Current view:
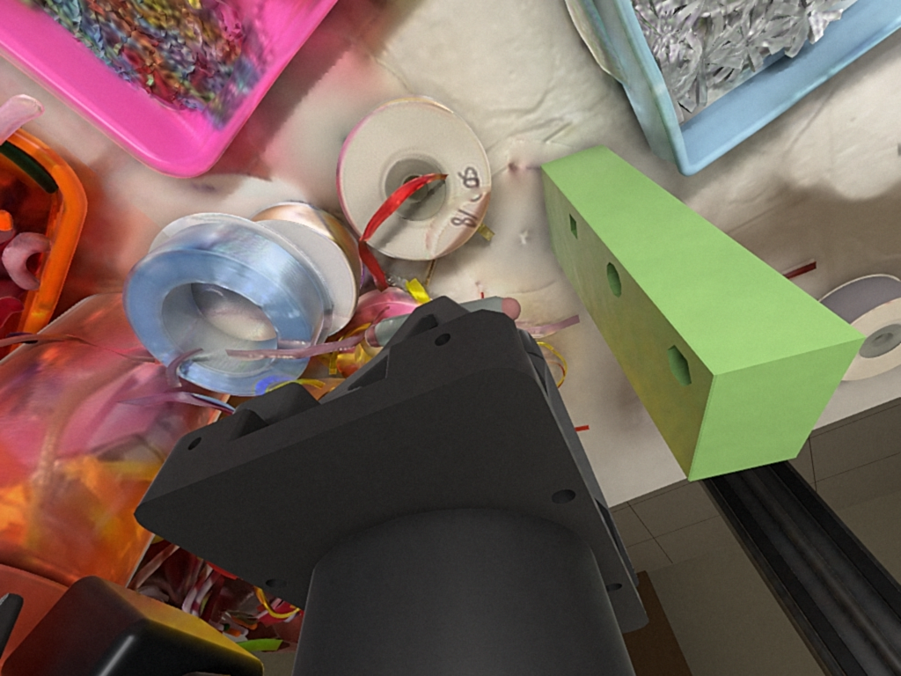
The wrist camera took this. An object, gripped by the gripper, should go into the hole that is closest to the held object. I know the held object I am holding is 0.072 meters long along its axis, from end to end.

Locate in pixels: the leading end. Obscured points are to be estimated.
(519, 307)
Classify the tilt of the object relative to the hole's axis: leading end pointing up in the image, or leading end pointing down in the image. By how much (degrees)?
Down, 4.8°
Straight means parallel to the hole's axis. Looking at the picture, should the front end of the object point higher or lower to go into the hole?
higher
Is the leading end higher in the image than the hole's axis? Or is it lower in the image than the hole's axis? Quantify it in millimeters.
Lower, 0.1 mm
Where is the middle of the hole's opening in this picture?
(613, 280)
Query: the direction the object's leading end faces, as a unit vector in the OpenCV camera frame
[0.87, -0.15, -0.47]
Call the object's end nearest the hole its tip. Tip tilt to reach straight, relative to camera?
21.5° away from the camera.
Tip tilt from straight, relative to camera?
21.5° toward the camera.
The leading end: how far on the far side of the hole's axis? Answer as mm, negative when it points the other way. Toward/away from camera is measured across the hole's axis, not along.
3.9
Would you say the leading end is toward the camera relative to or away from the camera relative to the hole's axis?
Away
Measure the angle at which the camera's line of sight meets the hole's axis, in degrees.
72.8°
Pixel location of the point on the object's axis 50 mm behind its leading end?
(407, 329)
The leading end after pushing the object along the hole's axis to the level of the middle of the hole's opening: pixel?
(610, 281)
